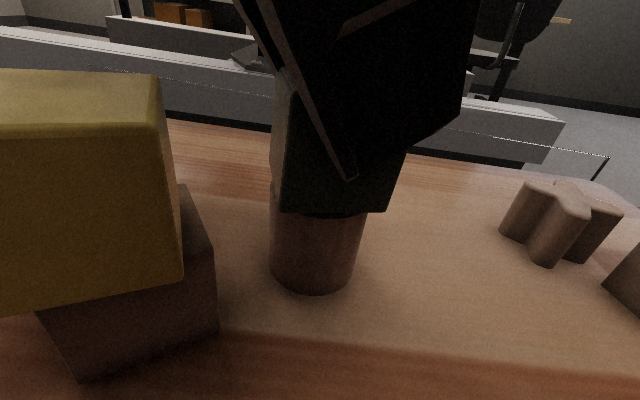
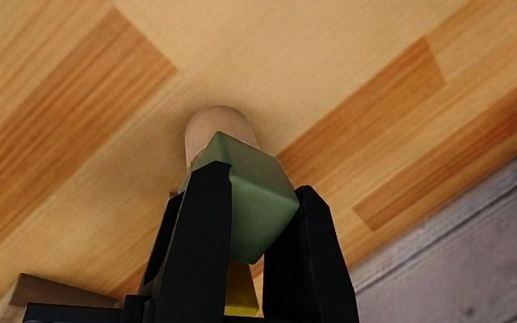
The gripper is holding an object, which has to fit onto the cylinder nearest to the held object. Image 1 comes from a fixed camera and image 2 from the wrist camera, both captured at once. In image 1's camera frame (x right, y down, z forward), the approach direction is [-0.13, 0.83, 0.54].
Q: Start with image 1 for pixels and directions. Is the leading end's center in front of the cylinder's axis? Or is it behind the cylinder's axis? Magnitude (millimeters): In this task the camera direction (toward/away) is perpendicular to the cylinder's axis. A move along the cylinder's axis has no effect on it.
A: Behind, 0.1 mm
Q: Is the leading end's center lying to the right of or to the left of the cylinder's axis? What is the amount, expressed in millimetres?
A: Right, 0.4 mm
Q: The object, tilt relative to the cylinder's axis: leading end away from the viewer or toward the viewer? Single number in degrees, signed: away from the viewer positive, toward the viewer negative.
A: 1
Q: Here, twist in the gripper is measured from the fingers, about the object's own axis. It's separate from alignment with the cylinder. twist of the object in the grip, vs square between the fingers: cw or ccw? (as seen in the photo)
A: cw
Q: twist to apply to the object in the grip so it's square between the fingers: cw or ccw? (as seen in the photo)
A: ccw
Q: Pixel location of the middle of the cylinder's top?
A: (321, 188)
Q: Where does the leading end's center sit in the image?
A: (323, 184)
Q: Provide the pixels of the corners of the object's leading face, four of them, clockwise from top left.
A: (268, 160), (356, 163), (387, 213), (276, 214)
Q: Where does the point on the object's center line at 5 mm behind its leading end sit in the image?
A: (326, 169)
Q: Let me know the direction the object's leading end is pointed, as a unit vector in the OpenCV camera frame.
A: [-0.15, 0.82, 0.55]
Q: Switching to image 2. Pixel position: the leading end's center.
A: (228, 174)
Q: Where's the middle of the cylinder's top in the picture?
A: (227, 173)
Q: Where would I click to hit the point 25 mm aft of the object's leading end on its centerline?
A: (242, 220)
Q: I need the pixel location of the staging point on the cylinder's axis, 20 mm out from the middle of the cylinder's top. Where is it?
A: (236, 209)
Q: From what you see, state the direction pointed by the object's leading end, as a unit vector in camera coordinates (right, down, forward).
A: [-0.24, -0.53, 0.81]
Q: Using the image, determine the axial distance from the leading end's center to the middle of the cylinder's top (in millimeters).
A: 1.2 mm
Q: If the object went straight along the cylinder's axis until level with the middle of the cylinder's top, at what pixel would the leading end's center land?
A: (228, 172)
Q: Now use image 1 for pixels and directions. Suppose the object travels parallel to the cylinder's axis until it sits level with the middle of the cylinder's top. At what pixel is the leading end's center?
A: (322, 188)
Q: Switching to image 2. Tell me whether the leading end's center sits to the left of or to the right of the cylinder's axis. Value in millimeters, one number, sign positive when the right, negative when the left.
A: 0.3
